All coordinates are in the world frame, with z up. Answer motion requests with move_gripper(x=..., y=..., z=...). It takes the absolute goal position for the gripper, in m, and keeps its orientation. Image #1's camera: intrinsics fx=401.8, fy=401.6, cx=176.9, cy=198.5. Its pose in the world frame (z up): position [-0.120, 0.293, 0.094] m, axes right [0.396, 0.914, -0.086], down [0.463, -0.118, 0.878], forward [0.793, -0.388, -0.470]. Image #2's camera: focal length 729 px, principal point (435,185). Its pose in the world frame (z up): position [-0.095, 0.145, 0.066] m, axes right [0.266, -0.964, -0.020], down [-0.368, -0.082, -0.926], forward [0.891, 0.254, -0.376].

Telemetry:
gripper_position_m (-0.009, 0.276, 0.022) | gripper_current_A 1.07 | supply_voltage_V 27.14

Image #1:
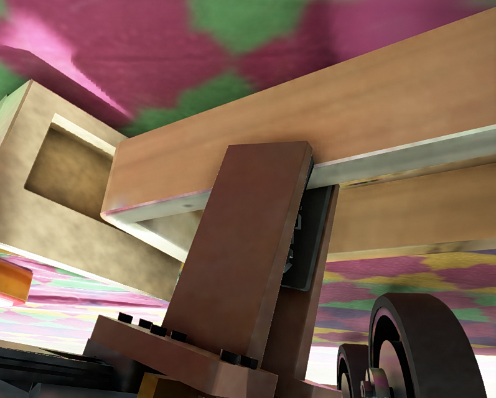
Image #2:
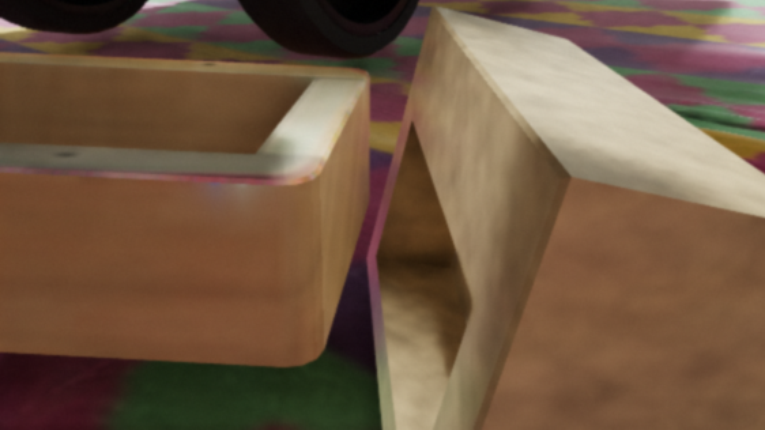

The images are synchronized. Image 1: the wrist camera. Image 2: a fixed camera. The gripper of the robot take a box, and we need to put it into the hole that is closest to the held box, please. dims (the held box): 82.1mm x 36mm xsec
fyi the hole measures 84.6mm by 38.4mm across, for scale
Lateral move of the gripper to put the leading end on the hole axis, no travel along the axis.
move_gripper(x=-0.031, y=0.269, z=0.016)

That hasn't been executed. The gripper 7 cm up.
move_gripper(x=-0.009, y=0.276, z=0.092)
